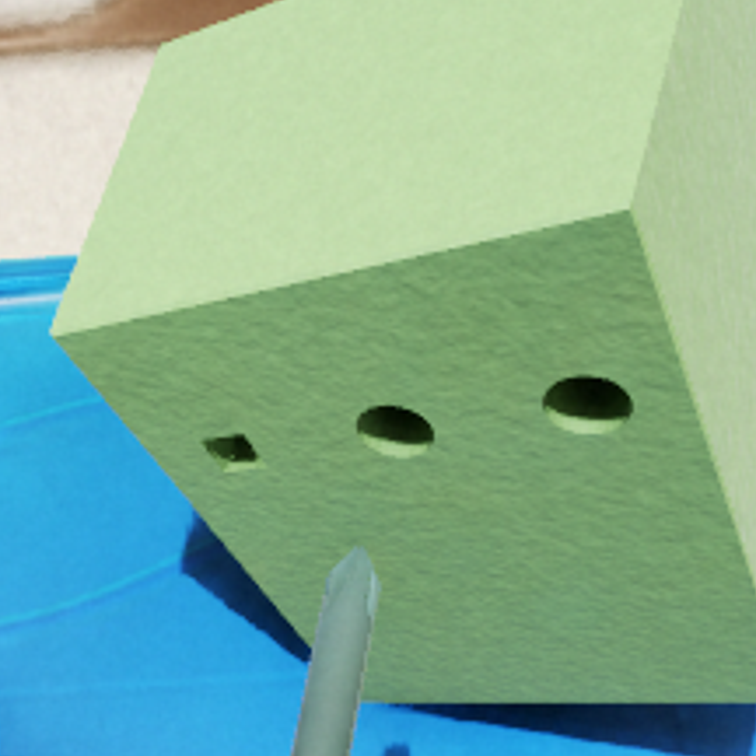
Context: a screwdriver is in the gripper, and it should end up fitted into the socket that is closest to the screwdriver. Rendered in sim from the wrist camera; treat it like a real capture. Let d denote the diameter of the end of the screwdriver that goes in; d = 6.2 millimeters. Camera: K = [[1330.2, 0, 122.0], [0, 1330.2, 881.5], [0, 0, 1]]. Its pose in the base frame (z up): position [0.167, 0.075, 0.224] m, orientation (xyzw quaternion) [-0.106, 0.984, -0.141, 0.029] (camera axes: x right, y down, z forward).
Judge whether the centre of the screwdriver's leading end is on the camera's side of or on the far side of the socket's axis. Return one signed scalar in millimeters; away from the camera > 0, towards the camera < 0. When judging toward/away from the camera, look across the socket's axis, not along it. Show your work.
Leading end at (360, 550), socket at (394, 431)
Gap along the axis ≈ 21.8 mm
Pushed straight in, it lands at (405, 396)
Its miss has a component of 37.6 px towards the camera
Scale that way ≈ 5.24 px/mm
Offset = 37.6 / 5.24 = 7.2 mm
Final answer: -7.2
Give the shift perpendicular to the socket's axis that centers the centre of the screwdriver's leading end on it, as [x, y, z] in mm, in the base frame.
[0.2, 0.0, -7.2]
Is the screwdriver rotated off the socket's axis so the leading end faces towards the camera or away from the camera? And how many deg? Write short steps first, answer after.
If it were straight, the screwdriver would be seen about 59° from end-on
It's seen about 45° from end-on
Its rear end leans 59 - 45 = 14° towards the camera, so its leading end points away from the camera
Final answer: away, 14°
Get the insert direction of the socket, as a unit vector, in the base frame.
[-0.09, -1.00, 0.00]
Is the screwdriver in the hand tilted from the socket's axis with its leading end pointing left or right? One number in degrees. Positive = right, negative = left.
-4
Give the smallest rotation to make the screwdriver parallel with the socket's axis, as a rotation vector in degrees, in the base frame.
[-14, 1, -4]
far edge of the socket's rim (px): (387, 455)
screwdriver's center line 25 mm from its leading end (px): (327, 719)
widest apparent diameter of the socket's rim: 80 px
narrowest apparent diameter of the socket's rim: 50 px
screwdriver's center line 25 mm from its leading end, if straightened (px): (303, 742)
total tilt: 14°
